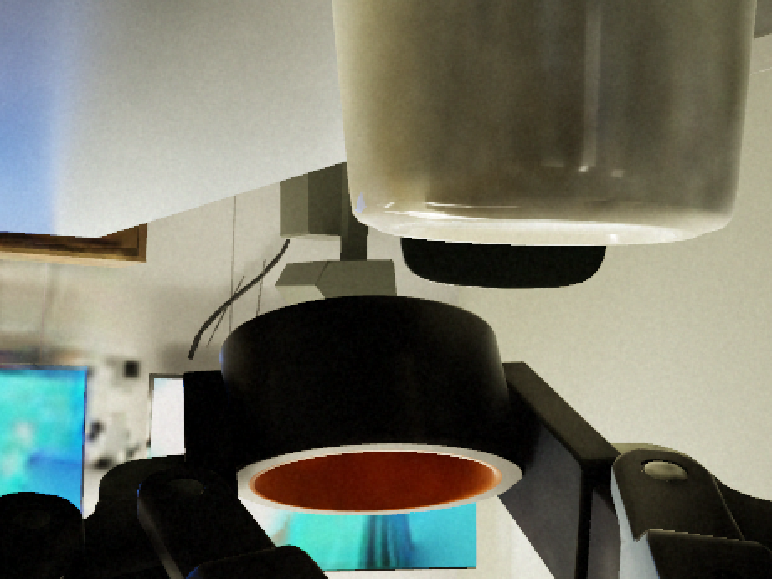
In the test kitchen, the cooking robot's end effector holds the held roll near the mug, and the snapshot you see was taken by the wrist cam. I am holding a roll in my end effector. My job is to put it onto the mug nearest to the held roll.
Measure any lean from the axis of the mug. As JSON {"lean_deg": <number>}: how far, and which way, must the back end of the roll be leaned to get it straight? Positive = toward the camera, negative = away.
{"lean_deg": -22.7}
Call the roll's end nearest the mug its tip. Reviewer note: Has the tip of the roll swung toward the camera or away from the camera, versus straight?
The tip has swung 22.7° away from the camera.
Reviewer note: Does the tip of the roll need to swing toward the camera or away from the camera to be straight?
The tip needs to swing 22.7° toward the camera.
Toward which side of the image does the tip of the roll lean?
Left
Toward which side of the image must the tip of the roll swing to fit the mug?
Right
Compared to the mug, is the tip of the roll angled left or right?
Left.
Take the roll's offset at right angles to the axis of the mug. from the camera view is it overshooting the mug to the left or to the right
to the left
